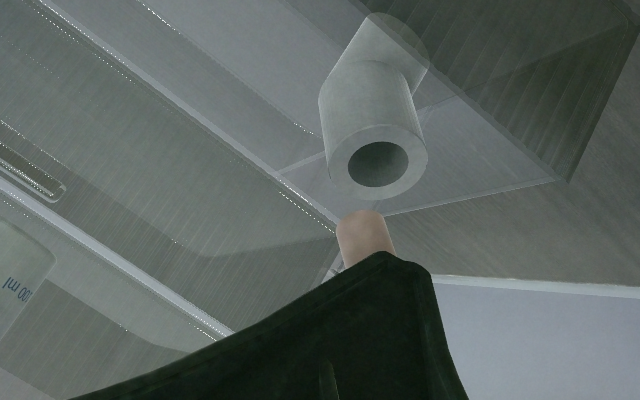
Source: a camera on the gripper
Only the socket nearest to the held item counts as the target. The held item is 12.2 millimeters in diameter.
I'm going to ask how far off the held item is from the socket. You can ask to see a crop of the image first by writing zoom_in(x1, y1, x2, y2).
zoom_in(210, 50, 450, 290)
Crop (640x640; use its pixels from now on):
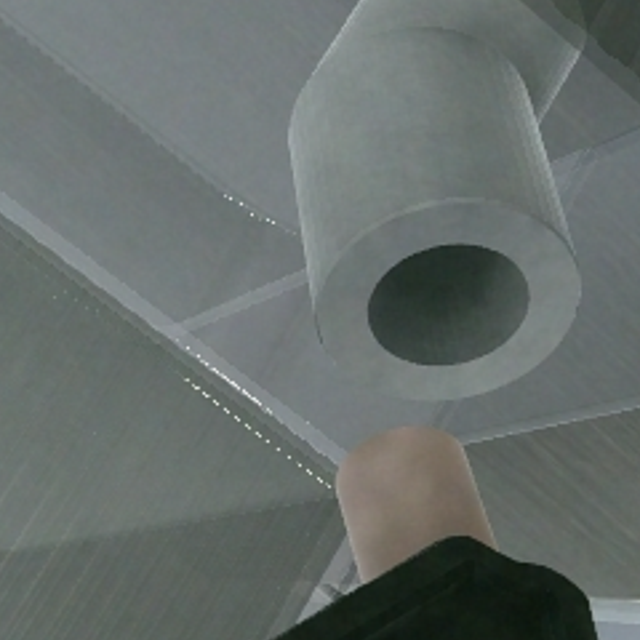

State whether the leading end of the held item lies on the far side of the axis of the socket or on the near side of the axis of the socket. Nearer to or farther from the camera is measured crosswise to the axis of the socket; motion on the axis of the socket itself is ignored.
near side

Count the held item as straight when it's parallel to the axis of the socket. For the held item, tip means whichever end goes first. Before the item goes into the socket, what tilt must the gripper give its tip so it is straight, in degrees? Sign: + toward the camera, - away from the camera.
-3.4°

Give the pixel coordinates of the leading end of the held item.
(400, 471)

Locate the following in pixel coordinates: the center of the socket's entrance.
(448, 306)

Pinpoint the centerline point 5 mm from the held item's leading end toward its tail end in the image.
(413, 513)

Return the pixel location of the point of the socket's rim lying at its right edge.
(529, 290)

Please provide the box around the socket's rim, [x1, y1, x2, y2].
[367, 244, 529, 365]

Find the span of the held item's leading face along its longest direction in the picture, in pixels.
134 px

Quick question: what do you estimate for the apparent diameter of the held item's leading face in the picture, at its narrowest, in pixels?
84 px

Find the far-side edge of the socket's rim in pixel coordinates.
(458, 364)

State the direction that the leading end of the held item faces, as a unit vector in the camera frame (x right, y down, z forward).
[-0.19, -0.72, 0.67]

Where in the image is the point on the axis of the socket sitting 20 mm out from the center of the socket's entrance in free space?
(478, 444)

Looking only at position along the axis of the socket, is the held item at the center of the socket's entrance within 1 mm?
no

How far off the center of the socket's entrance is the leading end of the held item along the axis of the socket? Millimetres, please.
28.6 mm

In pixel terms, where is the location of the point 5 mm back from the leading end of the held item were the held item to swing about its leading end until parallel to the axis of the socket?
(407, 512)

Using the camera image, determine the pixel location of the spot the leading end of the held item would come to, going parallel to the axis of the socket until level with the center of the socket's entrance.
(364, 267)
